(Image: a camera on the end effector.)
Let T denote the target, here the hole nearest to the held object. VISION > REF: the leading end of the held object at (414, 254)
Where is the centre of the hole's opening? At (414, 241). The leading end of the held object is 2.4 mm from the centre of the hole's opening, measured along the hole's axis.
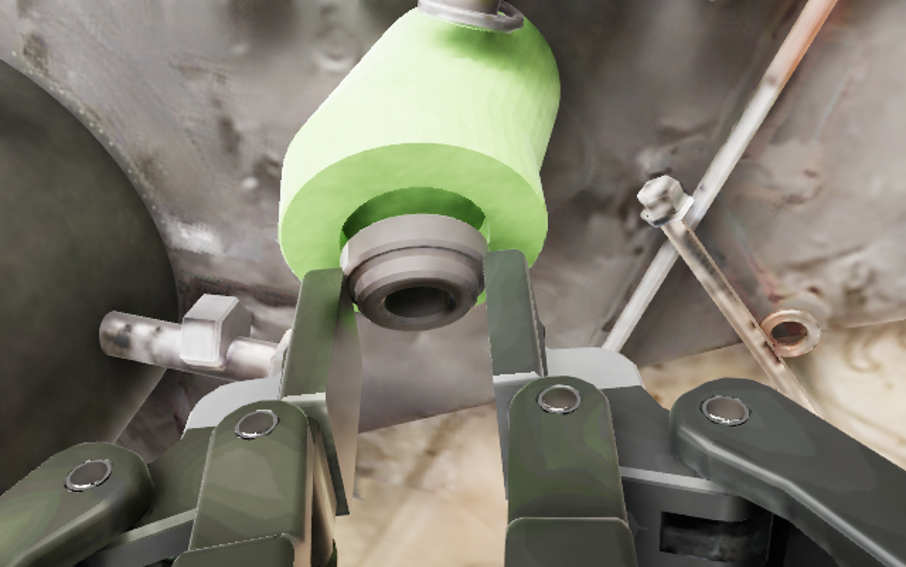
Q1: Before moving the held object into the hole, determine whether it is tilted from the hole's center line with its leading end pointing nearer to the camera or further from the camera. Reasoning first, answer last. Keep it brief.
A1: If it were straight, the held object would be seen about 50° from end-on
It's seen about 58° from end-on
Its back end leans 58 - 50 = 8° further from the camera, so its leading end points nearer to the camera
Answer: Nearer
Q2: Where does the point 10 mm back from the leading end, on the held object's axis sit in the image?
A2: (417, 306)
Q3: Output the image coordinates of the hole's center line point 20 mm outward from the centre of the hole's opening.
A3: (421, 338)
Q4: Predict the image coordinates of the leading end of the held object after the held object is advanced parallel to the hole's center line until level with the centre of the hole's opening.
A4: (414, 243)
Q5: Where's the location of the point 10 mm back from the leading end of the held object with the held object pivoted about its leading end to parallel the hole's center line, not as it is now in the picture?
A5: (418, 301)
